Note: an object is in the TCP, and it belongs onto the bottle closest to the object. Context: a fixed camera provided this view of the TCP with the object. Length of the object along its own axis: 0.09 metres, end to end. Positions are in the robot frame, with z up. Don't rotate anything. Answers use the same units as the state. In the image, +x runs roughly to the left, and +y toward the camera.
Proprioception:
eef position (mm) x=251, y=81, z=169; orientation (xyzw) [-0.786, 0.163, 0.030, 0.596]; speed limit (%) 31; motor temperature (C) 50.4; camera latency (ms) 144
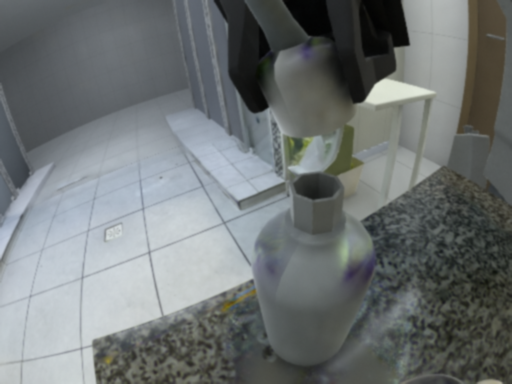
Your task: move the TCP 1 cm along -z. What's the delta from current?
x=0, y=0, z=-10

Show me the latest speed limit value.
31%

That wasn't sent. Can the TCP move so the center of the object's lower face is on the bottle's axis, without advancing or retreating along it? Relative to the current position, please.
x=0, y=0, z=0
